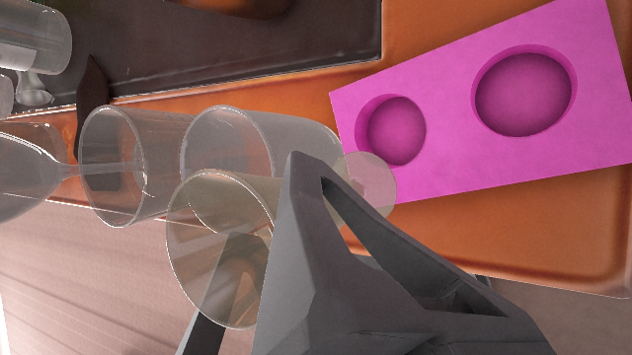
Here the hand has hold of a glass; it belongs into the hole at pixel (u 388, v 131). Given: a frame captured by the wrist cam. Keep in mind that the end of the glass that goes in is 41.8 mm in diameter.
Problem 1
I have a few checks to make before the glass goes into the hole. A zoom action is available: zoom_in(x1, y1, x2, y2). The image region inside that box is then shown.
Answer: zoom_in(190, 15, 530, 355)
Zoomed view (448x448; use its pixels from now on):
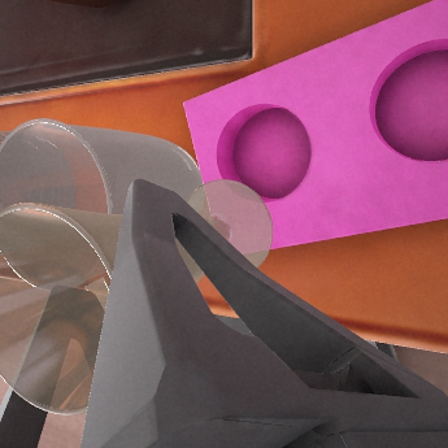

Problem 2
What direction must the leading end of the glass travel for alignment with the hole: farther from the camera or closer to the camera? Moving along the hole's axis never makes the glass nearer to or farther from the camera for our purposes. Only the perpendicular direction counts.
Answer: closer

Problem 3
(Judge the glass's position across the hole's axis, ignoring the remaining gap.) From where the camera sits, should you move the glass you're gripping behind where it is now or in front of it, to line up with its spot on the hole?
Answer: In front

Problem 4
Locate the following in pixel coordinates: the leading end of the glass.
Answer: x=225, y=228

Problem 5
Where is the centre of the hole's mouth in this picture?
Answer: x=261, y=153

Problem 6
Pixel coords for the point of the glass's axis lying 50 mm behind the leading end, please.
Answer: x=162, y=252

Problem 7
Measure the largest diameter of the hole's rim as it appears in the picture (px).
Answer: 99 px

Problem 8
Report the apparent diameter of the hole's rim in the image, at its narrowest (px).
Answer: 94 px

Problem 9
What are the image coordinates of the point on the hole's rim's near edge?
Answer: x=310, y=141

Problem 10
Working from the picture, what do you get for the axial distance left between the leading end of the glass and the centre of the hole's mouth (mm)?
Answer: 19 mm

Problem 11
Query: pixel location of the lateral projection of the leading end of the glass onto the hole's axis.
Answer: x=245, y=153

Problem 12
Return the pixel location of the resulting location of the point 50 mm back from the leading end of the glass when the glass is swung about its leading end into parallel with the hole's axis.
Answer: x=163, y=251

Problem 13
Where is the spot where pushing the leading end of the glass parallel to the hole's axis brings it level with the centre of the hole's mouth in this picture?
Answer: x=241, y=222
